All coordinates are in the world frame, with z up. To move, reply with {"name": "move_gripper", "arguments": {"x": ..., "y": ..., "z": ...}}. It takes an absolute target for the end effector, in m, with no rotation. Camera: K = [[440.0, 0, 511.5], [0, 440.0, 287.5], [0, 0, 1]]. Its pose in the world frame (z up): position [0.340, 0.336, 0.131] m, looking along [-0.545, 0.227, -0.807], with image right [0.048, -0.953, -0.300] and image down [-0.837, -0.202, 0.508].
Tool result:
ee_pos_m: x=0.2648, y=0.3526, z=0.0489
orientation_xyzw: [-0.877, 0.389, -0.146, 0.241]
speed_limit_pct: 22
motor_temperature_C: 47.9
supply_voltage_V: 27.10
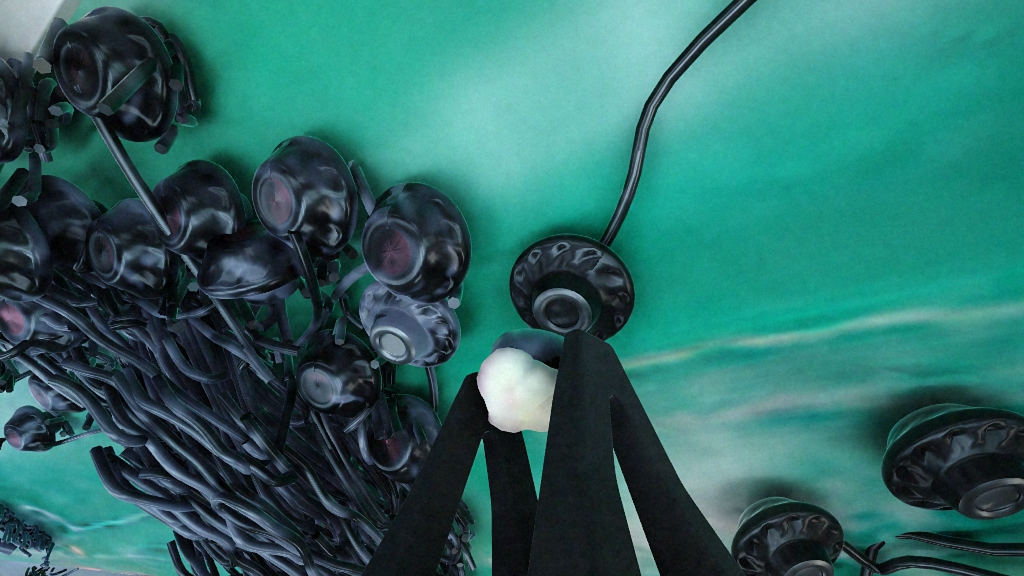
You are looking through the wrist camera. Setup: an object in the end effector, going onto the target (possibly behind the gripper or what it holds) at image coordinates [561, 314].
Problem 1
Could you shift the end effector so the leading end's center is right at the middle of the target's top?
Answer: {"name": "move_gripper", "arguments": {"x": 0.2637, "y": 0.3514, "z": 0.0260}}
